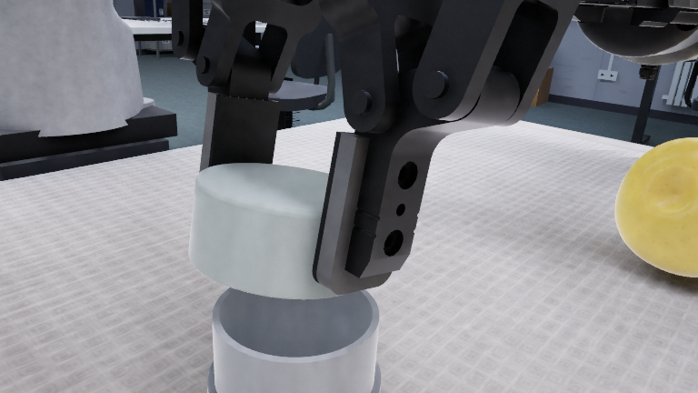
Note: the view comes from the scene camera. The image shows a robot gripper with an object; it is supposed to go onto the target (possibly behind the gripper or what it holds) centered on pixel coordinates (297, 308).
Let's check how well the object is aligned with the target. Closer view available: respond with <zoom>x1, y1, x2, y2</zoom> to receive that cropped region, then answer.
<zoom>90, 33, 450, 393</zoom>
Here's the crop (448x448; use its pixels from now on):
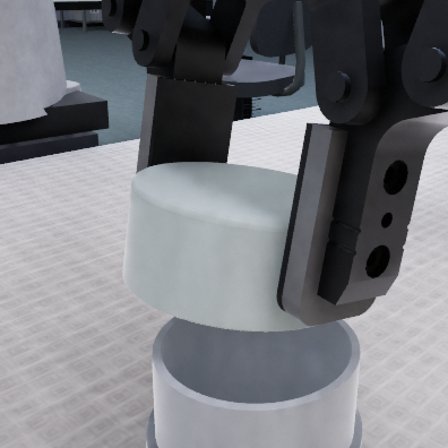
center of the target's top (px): (257, 343)
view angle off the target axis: 57°
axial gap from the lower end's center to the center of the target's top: 8.6 mm
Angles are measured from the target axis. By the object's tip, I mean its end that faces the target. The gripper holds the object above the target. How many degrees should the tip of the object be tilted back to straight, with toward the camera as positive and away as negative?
-6°
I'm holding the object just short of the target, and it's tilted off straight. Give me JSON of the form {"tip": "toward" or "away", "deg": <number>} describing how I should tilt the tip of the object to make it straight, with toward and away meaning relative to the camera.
{"tip": "away", "deg": 6}
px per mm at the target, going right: 4.6
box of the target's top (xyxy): [151, 293, 358, 408]
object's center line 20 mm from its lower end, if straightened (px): (239, 200)
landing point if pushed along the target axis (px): (238, 313)
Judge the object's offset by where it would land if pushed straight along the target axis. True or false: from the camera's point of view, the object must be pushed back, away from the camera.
False
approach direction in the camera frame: [-0.05, 0.93, 0.35]
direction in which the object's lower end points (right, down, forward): [-0.16, 0.96, 0.24]
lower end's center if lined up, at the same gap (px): (258, 308)
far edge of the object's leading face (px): (239, 245)
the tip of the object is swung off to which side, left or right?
left
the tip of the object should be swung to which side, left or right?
right
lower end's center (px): (238, 281)
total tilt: 9°
